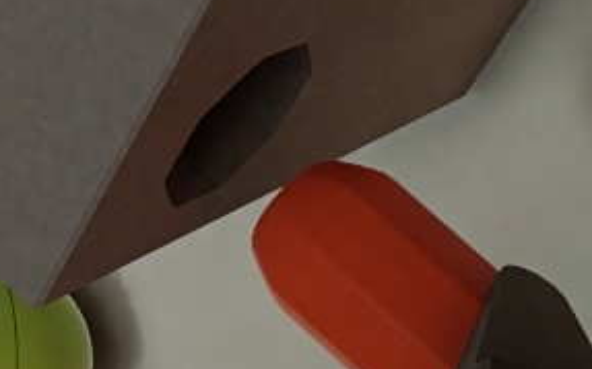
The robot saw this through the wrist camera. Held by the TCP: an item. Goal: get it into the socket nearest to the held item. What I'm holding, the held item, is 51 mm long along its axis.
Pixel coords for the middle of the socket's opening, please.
(240, 125)
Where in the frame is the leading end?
(291, 203)
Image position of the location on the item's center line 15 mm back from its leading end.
(391, 293)
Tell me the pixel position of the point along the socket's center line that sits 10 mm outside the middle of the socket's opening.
(310, 186)
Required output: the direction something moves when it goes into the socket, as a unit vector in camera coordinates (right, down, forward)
[-0.76, -0.65, 0.11]
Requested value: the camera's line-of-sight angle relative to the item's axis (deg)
72
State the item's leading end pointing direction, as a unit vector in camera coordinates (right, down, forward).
[-0.75, -0.64, 0.17]
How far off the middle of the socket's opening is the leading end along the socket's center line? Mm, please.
8 mm
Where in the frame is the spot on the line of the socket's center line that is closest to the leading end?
(297, 175)
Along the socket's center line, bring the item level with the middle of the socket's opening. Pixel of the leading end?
(236, 155)
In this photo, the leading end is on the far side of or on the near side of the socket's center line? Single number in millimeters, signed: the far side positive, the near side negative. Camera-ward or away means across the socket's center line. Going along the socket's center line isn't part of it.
+6
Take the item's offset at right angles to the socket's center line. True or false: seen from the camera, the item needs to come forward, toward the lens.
True
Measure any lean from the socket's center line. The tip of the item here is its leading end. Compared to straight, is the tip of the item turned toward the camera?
No
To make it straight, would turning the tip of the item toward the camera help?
Yes
